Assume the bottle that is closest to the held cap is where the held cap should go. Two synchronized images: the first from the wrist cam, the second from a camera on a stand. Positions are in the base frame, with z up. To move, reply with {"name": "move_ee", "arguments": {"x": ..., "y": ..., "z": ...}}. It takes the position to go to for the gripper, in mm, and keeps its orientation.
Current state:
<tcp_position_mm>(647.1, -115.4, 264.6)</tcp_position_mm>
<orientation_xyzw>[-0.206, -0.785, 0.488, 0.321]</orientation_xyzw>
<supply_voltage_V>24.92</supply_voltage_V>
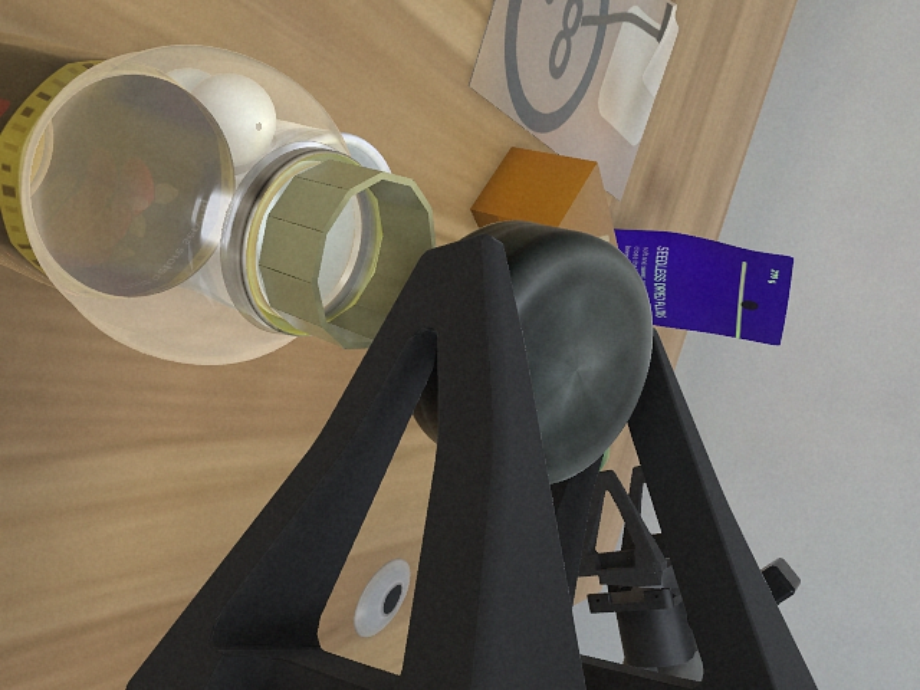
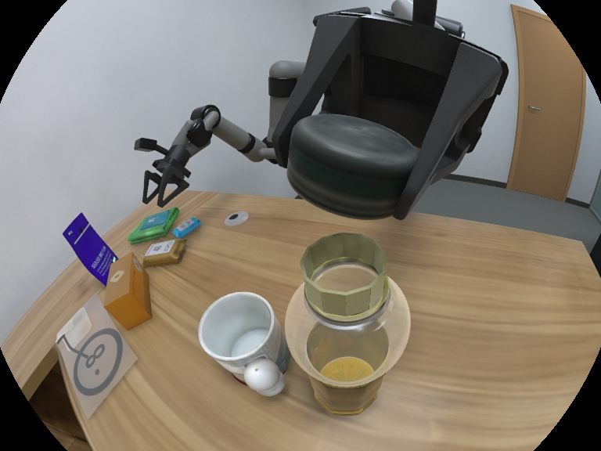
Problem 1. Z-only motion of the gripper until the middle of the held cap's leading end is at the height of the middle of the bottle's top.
{"name": "move_ee", "arguments": {"x": 647.1, "y": -115.4, "z": 233.0}}
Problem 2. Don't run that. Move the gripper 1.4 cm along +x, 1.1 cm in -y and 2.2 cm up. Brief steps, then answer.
Now at (647.1, -115.4, 264.6)
Move by (14.0, -11.0, 22.0)
x: 647.1 + 14.0 = 661.1
y: -115.4 - 11.0 = -126.4
z: 264.6 + 22.0 = 286.6
Answer: {"name": "move_ee", "arguments": {"x": 661.1, "y": -126.4, "z": 286.6}}
